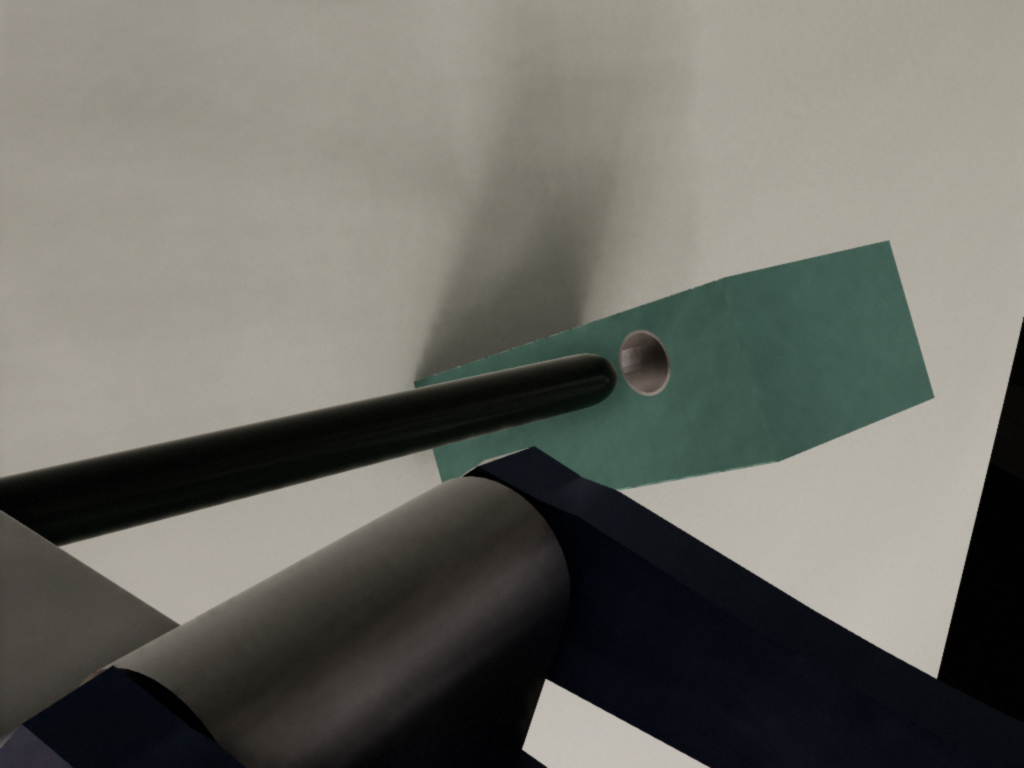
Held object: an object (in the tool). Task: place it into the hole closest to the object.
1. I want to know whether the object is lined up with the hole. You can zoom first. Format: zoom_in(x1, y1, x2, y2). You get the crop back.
zoom_in(470, 240, 720, 490)
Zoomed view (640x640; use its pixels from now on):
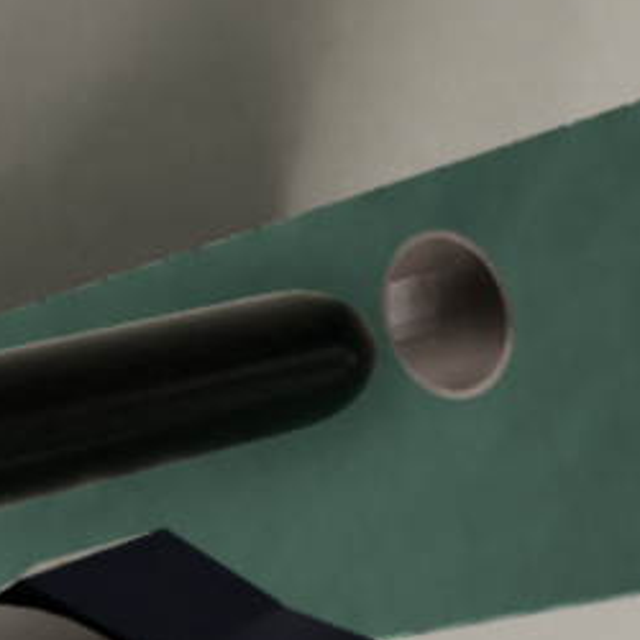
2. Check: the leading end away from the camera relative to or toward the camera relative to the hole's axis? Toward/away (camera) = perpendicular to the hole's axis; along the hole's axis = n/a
away
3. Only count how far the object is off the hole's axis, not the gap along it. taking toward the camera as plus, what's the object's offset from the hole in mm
-2.1 mm
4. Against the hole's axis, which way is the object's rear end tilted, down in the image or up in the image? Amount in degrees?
up, 2 degrees
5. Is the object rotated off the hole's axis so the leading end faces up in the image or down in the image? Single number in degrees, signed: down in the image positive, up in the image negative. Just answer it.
2
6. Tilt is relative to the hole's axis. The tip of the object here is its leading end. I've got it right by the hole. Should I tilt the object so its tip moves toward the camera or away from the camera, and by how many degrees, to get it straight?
Tip toward the camera, 7°
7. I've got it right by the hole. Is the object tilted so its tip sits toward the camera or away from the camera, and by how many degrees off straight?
Tip away from the camera, 7°
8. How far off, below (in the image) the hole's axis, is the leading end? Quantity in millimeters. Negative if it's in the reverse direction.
0.2
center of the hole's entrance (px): (446, 314)
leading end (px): (357, 344)
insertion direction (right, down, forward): [0.72, -0.20, 0.66]
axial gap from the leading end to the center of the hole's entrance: 5.4 mm
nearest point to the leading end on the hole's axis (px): (382, 332)
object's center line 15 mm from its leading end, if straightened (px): (166, 398)
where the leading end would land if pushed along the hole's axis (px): (420, 326)
